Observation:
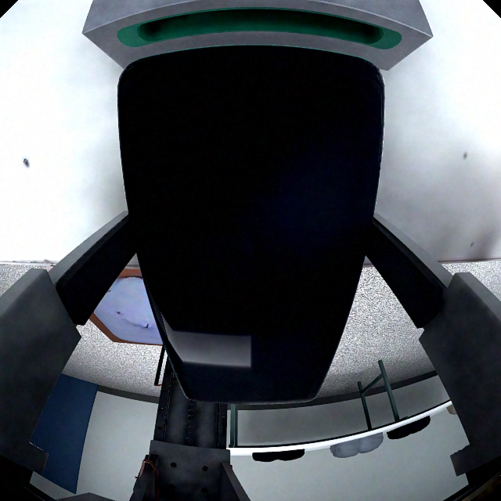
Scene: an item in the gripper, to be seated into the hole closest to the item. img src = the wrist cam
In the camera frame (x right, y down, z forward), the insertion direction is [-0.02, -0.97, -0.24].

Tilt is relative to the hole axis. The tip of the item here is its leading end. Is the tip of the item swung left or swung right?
It's swung right.
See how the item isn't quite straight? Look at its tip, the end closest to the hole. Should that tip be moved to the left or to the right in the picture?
Left
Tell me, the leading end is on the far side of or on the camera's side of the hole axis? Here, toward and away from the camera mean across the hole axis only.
camera's side
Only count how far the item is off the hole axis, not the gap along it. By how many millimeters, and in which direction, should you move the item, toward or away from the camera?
2.9 mm away from the camera
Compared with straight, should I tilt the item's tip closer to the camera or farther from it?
Farther from the camera.
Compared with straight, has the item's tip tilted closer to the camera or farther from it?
Closer to the camera.
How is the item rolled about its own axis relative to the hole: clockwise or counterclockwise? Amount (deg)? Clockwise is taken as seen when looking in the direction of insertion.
1° counterclockwise
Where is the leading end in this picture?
(250, 46)
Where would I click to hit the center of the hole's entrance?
(263, 19)
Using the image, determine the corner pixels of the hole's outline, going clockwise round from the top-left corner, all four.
(131, 27), (389, 30), (374, 45), (144, 43)
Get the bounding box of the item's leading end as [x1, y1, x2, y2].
[126, 57, 376, 64]
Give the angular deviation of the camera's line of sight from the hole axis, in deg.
48
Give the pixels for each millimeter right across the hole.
3.1
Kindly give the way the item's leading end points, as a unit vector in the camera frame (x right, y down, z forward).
[0.00, -0.89, -0.45]
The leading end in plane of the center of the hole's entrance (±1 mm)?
no
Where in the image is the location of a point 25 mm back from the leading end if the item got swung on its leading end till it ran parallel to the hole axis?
(252, 120)
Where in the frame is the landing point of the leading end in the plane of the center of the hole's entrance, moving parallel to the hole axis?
(249, 14)
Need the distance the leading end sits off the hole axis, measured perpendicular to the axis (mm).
5.0
